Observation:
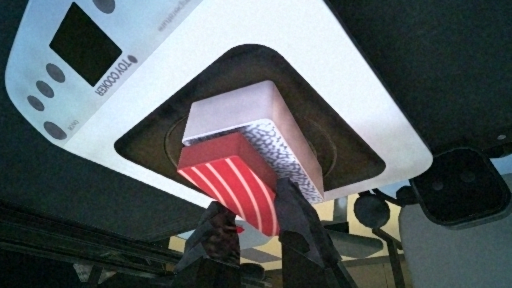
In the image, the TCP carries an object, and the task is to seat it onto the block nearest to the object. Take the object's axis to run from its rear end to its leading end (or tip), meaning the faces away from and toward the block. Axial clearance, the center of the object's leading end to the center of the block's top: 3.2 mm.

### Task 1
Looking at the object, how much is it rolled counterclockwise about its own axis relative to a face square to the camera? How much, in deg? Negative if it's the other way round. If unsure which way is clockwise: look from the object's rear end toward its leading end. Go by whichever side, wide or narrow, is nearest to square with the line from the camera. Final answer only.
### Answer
28
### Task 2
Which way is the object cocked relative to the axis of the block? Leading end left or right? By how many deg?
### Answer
1° left
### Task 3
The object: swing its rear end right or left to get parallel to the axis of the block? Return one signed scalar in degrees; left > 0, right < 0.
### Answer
1
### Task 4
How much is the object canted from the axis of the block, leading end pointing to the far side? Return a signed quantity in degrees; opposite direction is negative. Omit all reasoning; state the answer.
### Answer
1
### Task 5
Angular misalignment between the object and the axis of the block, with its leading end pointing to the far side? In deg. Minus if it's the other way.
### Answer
1
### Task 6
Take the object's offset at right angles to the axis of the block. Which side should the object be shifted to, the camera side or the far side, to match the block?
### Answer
The camera side, 2.4 mm.
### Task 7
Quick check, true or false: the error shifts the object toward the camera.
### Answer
False
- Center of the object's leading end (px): (257, 185)
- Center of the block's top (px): (263, 176)
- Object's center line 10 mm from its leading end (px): (256, 206)
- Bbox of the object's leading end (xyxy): [181, 129, 311, 218]
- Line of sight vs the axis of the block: 61°
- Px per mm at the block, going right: 2.2
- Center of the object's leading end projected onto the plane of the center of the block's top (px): (257, 179)
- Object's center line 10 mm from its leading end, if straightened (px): (256, 206)
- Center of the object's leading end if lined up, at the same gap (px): (263, 183)
